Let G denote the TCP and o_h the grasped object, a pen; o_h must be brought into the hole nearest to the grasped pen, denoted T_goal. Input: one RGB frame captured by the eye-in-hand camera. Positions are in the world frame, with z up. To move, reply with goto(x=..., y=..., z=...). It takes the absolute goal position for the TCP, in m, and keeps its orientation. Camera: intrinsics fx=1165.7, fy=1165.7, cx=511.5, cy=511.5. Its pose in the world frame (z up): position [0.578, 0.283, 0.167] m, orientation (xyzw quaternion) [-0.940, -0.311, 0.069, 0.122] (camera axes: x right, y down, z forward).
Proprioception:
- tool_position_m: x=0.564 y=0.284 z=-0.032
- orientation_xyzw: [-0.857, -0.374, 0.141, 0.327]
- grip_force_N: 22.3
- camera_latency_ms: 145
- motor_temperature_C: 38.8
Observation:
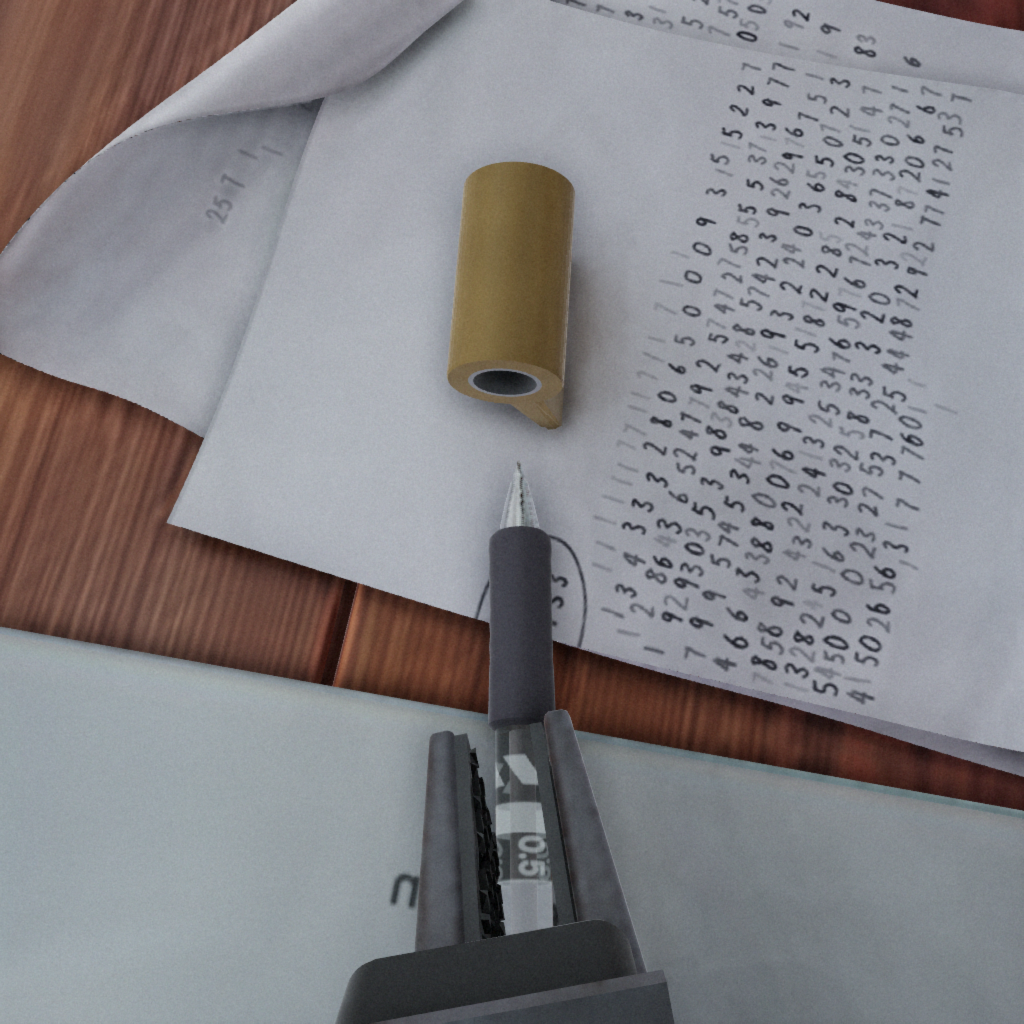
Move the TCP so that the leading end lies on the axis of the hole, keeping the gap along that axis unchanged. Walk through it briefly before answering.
Now at x=0.564 y=0.284 z=-0.032
Move by x=-0.003 y=-0.002 z=0.000
x: 0.564 - 0.003 = 0.561
y: 0.284 - 0.002 = 0.282
z: -0.032 + 0.000 = -0.032
=> goto(x=0.561, y=0.282, z=-0.032)
